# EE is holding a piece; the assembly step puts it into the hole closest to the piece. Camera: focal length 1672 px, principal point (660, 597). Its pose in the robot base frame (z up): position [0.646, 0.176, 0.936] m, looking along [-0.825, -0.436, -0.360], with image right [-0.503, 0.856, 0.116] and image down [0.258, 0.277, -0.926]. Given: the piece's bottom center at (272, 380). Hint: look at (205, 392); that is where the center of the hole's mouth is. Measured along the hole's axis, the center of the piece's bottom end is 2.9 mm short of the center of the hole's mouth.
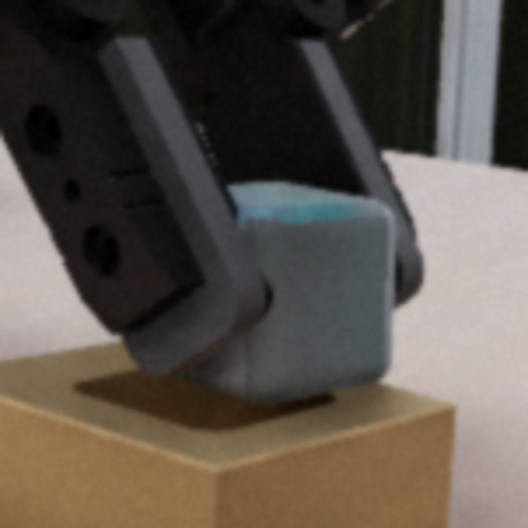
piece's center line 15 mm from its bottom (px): (270, 271)
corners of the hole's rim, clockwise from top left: (50, 384), (200, 355), (354, 400), (211, 435)
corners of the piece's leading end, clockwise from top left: (140, 373), (282, 353), (401, 386), (260, 411)
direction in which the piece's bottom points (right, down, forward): [-0.07, 0.94, 0.34]
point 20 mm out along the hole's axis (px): (208, 248)
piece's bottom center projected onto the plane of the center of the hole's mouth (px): (271, 400)
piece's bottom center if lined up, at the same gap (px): (206, 372)

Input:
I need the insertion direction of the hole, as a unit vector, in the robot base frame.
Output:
[0.00, 0.00, -1.00]

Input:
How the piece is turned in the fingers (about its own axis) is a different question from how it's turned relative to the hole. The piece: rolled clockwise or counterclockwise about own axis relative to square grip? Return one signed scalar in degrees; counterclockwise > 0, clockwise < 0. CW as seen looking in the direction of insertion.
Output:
-9

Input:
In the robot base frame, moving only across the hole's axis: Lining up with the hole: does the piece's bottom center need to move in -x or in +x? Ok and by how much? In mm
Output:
4 mm +x

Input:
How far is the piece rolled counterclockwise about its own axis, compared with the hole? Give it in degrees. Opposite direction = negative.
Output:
-9

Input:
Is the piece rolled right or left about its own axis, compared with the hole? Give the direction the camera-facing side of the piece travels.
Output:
left

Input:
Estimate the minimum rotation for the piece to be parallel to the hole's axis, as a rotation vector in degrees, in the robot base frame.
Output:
[-3, 0, 0]

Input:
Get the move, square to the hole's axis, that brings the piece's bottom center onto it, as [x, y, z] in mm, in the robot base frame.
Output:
[4.5, -8.0, 0.0]

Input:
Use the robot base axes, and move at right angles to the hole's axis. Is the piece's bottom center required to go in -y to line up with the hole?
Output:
yes

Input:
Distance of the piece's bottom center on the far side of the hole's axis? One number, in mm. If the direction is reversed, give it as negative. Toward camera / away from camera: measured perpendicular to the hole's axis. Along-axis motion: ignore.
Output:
-2

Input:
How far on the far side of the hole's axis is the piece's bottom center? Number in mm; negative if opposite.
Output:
-2

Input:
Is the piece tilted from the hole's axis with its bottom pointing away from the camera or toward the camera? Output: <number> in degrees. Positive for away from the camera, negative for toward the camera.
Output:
-2

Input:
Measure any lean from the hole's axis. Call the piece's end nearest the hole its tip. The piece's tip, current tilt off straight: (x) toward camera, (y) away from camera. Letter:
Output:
x
